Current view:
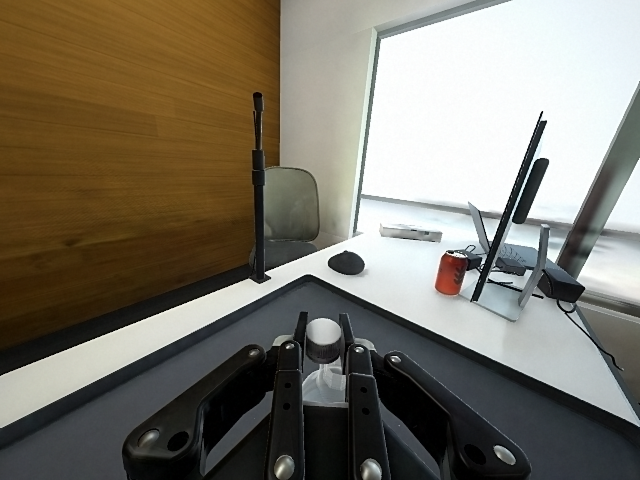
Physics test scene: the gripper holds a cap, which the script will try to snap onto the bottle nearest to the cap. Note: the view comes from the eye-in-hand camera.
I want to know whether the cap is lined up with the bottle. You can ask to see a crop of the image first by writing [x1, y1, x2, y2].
[270, 300, 370, 400]
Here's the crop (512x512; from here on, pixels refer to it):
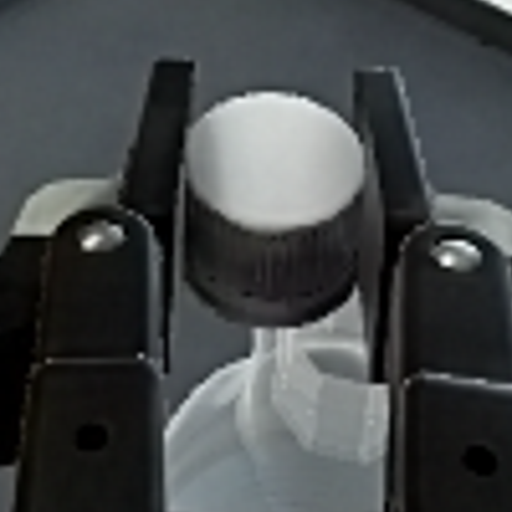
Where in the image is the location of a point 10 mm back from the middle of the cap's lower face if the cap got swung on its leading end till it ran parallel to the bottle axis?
(273, 189)
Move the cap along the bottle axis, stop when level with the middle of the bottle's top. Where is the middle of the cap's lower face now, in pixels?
(264, 294)
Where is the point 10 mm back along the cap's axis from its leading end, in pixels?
(272, 190)
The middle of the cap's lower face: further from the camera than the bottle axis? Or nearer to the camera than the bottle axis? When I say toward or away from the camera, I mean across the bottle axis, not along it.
Further
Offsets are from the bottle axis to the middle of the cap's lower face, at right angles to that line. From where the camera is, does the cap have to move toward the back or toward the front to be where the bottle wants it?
front
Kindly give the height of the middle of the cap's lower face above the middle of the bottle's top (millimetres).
8.9 mm
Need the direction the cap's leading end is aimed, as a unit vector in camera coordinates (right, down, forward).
[-0.05, 0.94, 0.34]
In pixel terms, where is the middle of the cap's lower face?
(268, 246)
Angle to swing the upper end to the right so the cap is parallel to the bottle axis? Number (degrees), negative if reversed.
1
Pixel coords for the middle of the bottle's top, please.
(353, 323)
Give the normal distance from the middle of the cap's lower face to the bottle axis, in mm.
13.3 mm
